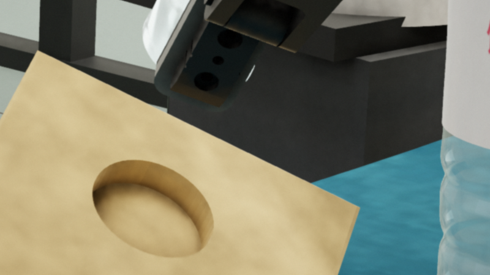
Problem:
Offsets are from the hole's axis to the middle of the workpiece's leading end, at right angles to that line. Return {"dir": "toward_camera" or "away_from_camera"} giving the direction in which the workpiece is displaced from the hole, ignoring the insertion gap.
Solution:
{"dir": "toward_camera"}

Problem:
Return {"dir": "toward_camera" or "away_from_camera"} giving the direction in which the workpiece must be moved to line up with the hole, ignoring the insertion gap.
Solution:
{"dir": "away_from_camera"}

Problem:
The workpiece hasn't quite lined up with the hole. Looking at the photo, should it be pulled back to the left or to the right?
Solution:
It should be pulled back to the right.

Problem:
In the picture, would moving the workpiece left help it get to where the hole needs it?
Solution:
No
